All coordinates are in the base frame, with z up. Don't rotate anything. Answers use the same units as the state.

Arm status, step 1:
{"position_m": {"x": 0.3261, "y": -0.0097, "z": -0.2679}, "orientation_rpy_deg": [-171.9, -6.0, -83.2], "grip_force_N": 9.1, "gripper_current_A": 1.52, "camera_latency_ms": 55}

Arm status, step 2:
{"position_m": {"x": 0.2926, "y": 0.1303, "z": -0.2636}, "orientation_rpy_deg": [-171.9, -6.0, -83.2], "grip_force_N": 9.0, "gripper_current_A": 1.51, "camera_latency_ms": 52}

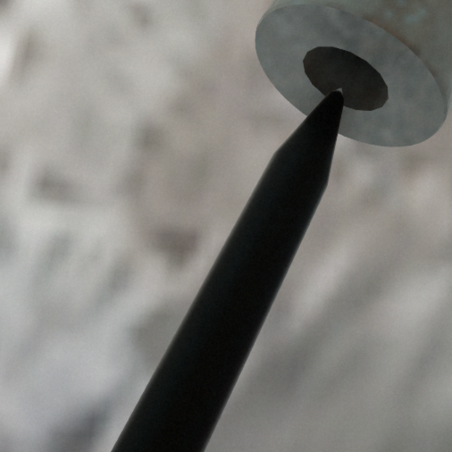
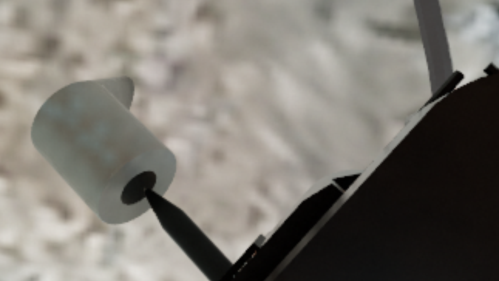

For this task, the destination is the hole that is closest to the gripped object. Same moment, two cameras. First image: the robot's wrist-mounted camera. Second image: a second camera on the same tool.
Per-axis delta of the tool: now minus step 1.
{"x": -0.0335, "y": 0.1400, "z": 0.0043}
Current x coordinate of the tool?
0.2926 m
